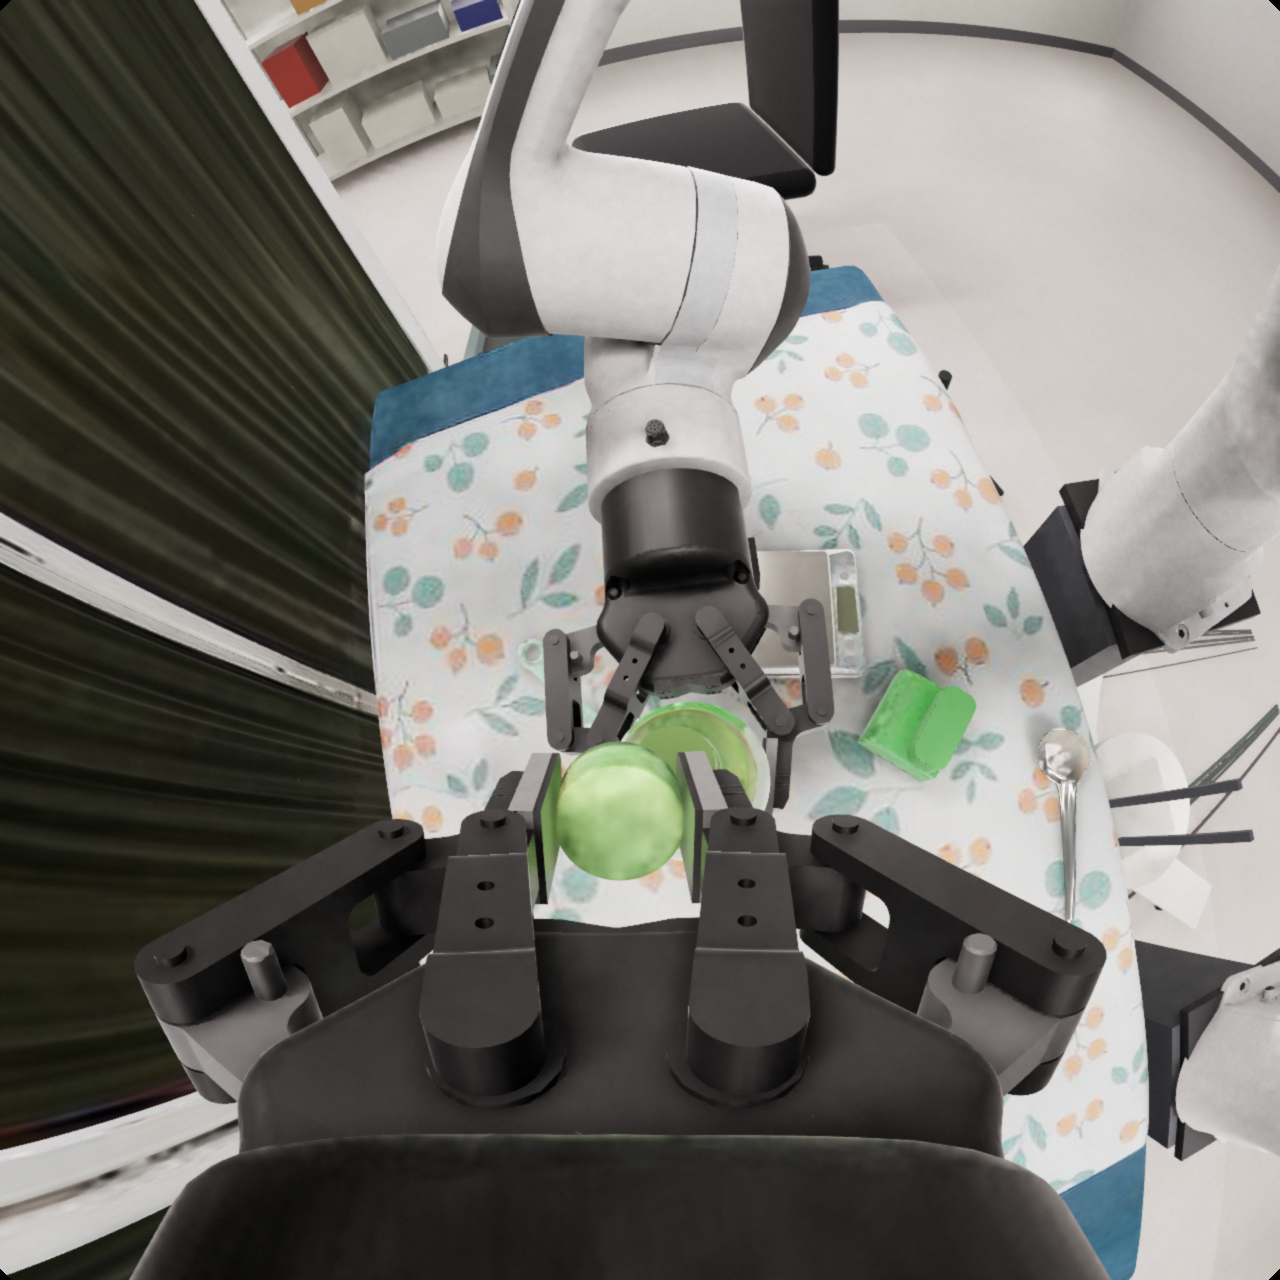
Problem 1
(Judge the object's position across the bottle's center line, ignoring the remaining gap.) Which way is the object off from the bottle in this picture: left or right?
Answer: left
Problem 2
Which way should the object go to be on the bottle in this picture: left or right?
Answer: right
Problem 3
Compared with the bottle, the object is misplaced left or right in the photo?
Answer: Left
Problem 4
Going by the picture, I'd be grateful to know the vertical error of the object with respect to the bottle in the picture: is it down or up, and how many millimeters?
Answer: Down, 11.0 mm
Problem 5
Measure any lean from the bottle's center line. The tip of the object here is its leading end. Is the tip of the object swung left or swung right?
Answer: It's swung left.
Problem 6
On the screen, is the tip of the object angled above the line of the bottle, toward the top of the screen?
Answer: Yes
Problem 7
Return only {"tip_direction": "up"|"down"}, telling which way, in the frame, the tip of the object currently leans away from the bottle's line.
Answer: {"tip_direction": "up"}
